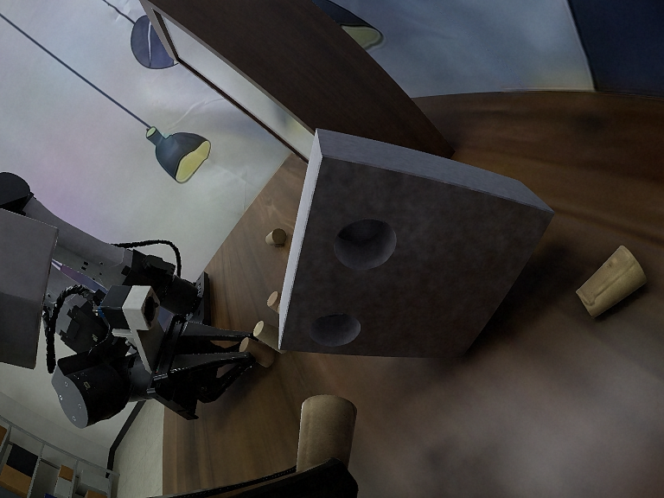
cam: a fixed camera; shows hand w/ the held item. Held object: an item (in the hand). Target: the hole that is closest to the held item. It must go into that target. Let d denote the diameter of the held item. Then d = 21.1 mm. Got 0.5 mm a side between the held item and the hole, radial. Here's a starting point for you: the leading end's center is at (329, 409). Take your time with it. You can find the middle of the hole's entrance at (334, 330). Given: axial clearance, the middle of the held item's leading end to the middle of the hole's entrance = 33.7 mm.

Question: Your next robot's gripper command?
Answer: Swing the item's rear end 10 deg right and 6 deg away from the camera, pivoting on its leading end. Move the item 5.8 mm right and 7.2 mm towards the camera. Then guide it straight in.
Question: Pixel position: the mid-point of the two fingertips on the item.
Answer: (325, 477)
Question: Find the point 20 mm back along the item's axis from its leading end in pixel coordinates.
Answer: (323, 455)
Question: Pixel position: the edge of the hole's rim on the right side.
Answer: (360, 327)
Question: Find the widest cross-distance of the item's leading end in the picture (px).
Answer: 55 px
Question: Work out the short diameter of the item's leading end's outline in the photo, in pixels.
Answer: 28 px
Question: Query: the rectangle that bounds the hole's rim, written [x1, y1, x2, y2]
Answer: [309, 313, 360, 346]
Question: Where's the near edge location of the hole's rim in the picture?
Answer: (333, 313)
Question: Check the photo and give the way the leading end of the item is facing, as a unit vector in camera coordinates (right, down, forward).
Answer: [0.09, -0.51, 0.85]
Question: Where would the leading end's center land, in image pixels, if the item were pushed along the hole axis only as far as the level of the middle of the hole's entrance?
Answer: (322, 342)
